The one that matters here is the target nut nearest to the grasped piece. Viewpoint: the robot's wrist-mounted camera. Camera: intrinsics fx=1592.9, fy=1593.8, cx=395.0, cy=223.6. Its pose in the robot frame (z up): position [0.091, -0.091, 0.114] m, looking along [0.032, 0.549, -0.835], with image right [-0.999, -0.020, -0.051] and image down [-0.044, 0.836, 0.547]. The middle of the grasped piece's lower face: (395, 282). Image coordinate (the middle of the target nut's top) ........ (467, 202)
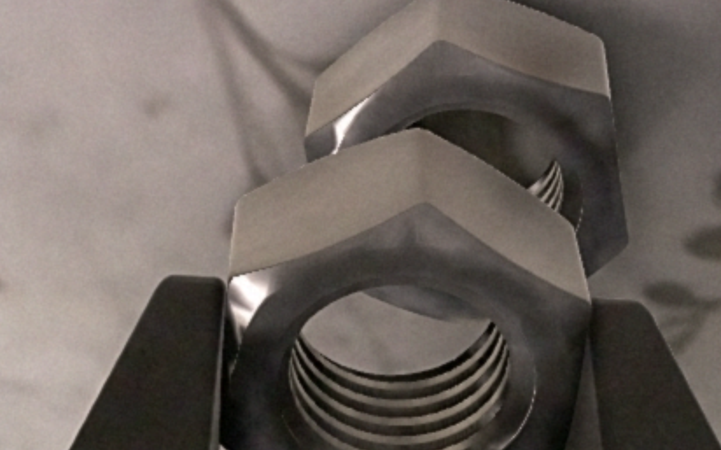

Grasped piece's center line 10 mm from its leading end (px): (400, 369)
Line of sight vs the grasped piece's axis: 34°
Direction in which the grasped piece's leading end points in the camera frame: [-0.03, -0.53, 0.85]
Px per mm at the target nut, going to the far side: 11.2
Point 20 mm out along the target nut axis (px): (463, 368)
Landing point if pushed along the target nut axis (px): (402, 205)
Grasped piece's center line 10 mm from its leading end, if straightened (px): (387, 372)
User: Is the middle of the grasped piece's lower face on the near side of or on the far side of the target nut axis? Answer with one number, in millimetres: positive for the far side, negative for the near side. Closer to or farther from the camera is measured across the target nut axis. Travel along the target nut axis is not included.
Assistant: 0.5
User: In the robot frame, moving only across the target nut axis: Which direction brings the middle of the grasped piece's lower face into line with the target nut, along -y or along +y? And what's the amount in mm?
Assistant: -y, 0.5 mm
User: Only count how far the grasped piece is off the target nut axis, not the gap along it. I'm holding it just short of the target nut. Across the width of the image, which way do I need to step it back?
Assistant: To the right.
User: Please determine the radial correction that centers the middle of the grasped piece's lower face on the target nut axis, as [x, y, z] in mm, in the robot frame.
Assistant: [-4.9, -0.5, 0.0]
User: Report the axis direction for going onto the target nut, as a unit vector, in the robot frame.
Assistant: [0.00, 0.00, -1.00]
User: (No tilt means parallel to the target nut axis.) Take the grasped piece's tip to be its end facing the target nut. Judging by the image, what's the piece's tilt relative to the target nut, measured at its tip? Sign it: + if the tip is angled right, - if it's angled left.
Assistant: -5°
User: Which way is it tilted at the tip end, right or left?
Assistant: left
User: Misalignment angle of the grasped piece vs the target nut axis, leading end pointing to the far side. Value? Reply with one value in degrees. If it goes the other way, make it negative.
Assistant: 2
